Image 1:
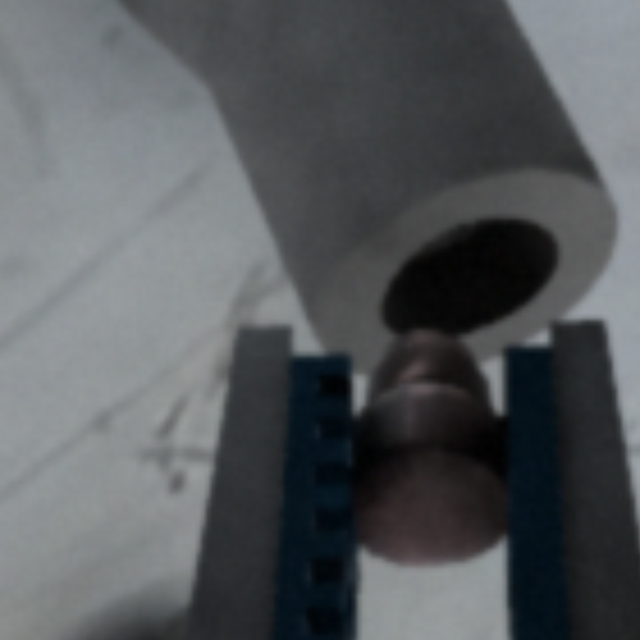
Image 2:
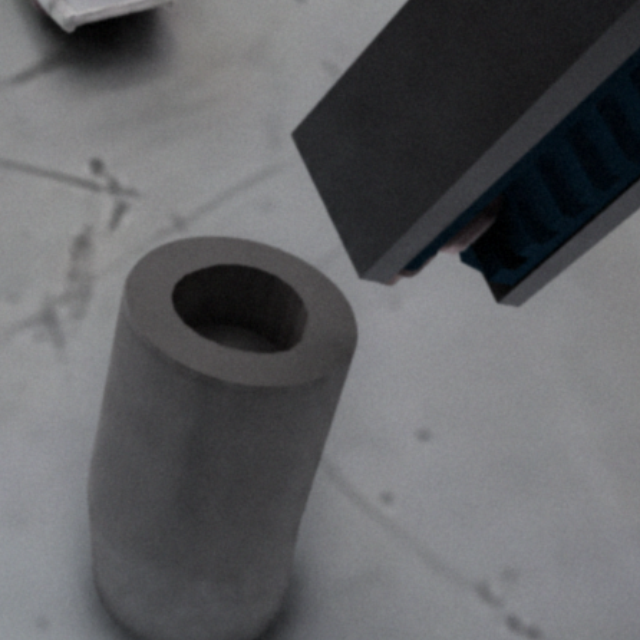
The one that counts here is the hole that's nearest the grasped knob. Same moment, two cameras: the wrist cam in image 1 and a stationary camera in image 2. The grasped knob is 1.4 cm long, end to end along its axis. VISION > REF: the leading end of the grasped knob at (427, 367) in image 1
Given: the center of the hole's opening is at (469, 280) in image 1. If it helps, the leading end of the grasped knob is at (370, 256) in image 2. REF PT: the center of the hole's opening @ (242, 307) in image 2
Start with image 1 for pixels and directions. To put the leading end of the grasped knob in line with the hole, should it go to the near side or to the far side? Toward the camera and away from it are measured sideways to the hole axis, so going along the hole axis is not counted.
Far side
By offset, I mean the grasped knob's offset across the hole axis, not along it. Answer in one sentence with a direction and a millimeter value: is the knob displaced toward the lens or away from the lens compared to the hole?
It is displaced 9.6 mm toward the lens.
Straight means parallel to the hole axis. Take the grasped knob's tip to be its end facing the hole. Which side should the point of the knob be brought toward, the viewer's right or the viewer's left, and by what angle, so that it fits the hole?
The viewer's left, 15.6°
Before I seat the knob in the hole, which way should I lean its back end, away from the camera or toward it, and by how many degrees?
Away from the camera, by 21.0 degrees.
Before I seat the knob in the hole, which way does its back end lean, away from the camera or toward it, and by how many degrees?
Toward the camera, by 21.0 degrees.
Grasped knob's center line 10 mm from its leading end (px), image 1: (426, 468)
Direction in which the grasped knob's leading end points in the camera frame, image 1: [-0.01, -0.62, 0.78]
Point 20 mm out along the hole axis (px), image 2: (284, 143)
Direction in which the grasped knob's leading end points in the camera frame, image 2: [-0.64, 0.52, 0.56]
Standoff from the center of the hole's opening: 11.1 mm
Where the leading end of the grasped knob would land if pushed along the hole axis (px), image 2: (343, 343)
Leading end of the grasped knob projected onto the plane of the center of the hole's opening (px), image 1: (371, 246)
